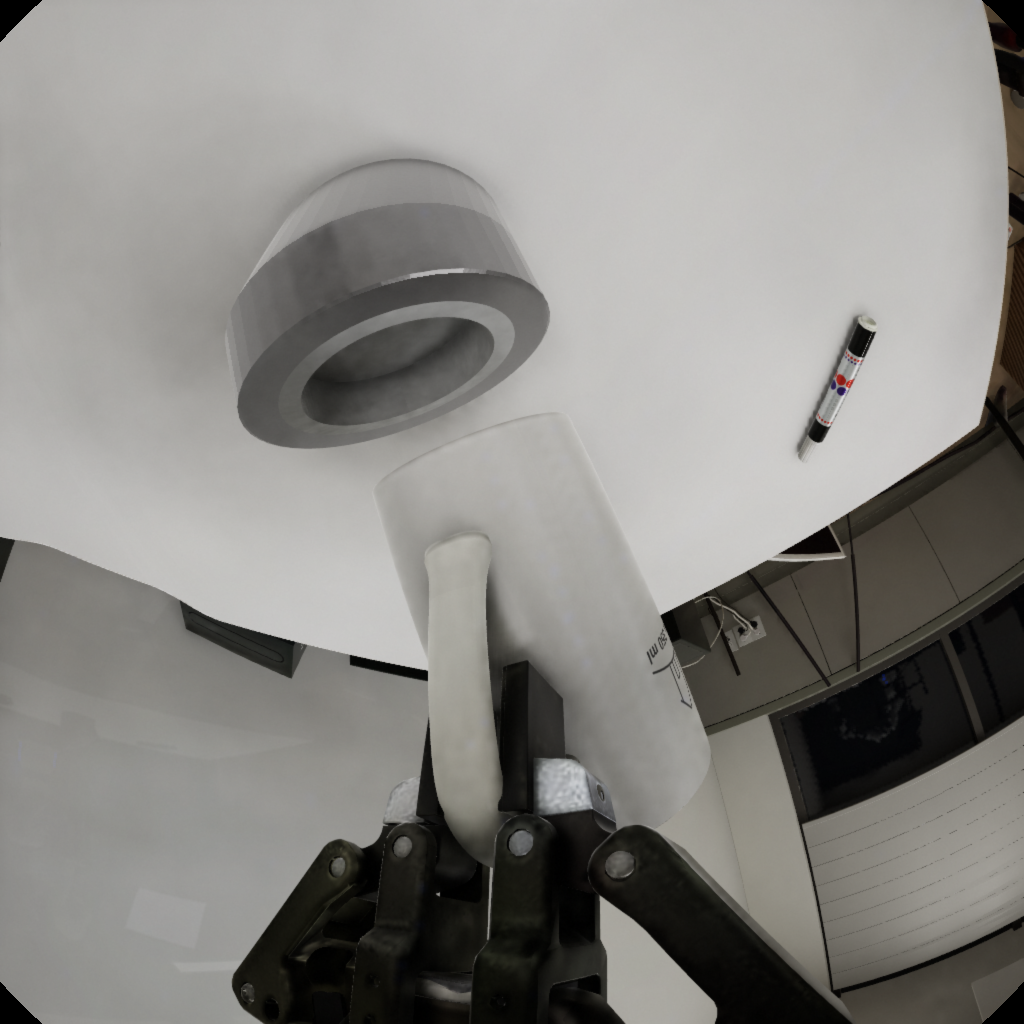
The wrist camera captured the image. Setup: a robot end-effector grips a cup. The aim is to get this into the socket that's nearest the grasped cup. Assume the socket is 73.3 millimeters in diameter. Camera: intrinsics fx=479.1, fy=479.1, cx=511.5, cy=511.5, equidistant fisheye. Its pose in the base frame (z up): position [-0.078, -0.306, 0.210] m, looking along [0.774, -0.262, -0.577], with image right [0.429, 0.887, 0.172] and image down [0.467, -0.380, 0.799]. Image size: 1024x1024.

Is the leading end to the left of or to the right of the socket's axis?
right
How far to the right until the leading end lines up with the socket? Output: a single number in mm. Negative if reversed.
-13.7
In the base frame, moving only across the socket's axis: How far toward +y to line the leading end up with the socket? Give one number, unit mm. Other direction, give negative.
-14.1
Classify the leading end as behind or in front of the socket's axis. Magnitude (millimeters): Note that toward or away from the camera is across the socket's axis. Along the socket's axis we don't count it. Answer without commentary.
in front, 3.7 mm
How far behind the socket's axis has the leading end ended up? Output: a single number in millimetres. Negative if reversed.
-3.7
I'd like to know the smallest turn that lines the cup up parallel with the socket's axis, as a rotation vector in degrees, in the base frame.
[-1, -5, 1]
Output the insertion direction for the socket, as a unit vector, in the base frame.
[-0.52, 0.00, -0.85]
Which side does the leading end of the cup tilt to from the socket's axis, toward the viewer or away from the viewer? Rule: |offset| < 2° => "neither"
toward
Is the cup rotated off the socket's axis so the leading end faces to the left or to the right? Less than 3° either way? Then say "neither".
neither
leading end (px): (470, 454)
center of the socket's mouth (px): (399, 378)
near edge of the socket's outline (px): (377, 331)
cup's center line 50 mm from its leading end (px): (525, 593)
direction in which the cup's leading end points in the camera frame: [-0.37, -0.93, 0.01]
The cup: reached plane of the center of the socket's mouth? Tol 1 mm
no
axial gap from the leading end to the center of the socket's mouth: 37.1 mm
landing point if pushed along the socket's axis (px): (433, 360)
